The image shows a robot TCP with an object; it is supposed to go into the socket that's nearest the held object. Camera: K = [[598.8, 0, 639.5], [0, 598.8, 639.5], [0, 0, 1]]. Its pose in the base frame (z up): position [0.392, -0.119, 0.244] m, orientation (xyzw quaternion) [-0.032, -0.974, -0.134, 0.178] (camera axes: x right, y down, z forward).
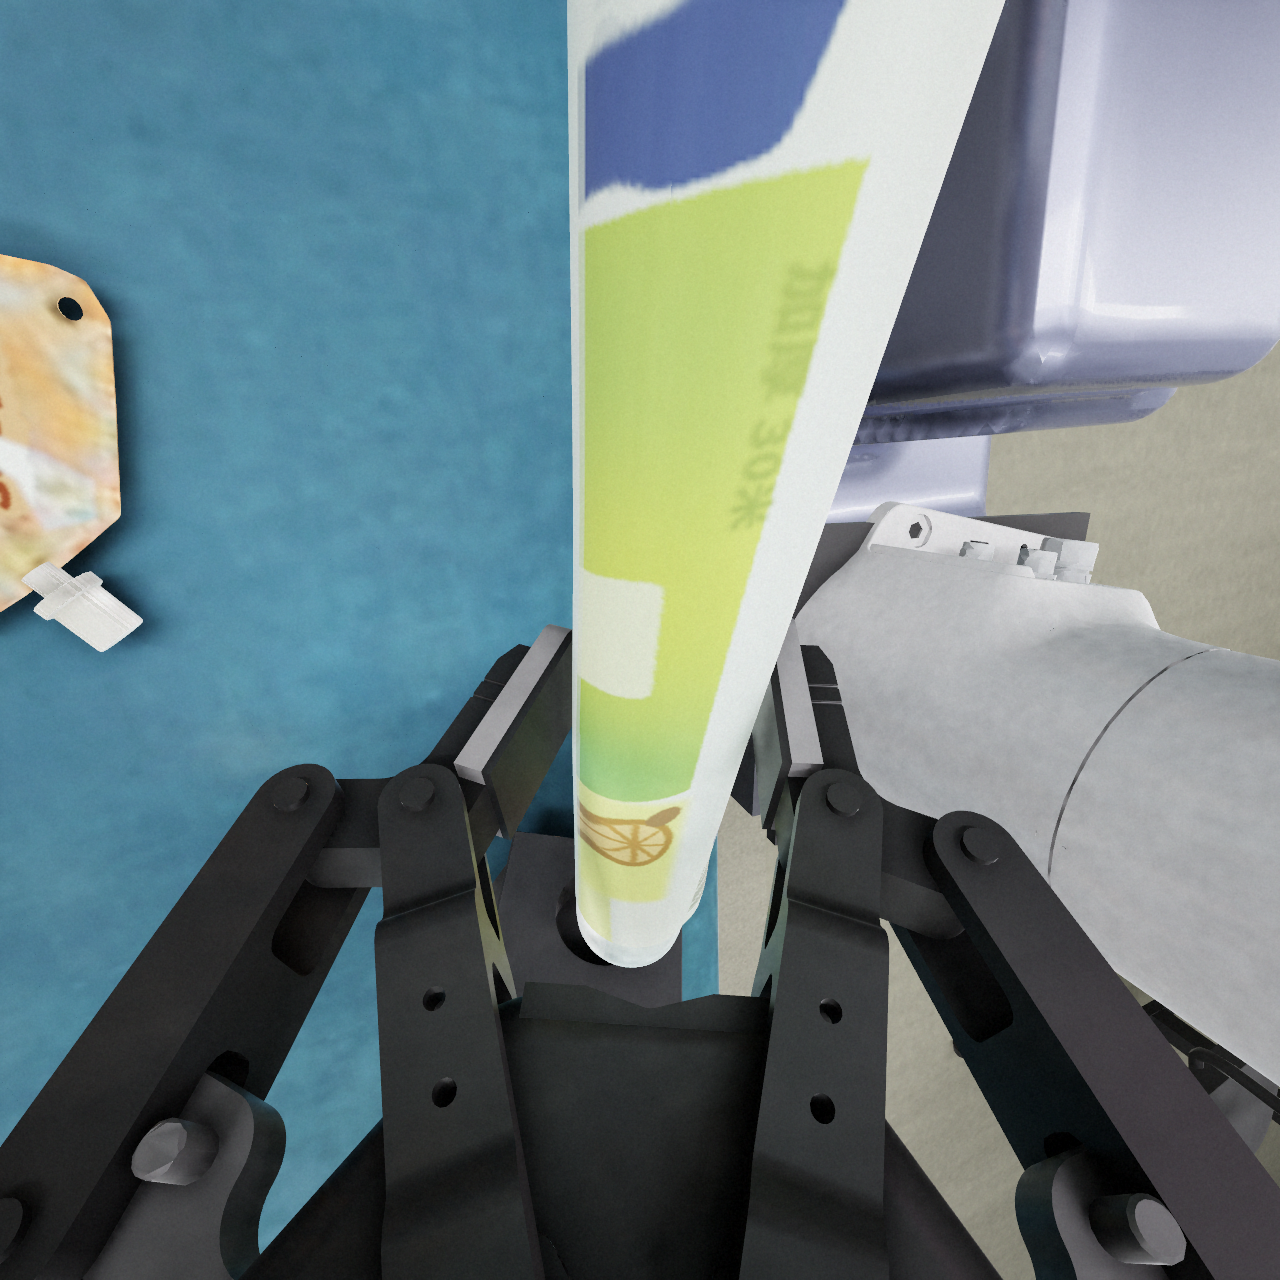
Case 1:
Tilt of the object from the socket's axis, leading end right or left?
Right
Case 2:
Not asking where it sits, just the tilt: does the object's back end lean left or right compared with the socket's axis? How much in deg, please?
Left, 4°
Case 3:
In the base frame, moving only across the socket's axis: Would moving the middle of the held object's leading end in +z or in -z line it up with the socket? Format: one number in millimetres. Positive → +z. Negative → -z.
-9.9
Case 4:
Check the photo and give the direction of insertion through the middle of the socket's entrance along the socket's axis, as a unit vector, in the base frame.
[0.00, 0.88, -0.48]
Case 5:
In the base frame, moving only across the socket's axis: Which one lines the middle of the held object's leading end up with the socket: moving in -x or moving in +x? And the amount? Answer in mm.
+x, 2.2 mm
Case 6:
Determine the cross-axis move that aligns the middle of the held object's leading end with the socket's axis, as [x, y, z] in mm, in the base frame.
[2.2, -5.5, -9.9]
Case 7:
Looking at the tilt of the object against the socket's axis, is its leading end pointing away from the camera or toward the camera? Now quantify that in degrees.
Away, 3°
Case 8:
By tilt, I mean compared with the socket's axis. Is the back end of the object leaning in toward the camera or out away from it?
toward
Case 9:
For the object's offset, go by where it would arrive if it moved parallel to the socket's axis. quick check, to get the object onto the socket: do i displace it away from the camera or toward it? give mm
away from the camera, 8.0 mm
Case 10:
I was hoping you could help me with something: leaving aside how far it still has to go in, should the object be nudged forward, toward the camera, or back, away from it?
back
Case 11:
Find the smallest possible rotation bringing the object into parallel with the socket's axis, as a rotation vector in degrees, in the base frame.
[0, -3, -5]
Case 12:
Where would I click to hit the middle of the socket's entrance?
(604,913)
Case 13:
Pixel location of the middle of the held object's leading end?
(629,912)
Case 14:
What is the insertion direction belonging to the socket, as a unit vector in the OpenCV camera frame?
[-0.16, 0.72, 0.67]
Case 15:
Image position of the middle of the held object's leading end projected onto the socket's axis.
(613,881)
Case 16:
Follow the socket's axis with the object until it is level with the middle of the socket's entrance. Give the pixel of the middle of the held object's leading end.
(618,942)
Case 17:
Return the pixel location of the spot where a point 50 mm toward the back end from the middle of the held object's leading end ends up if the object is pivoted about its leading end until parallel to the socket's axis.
(655,837)
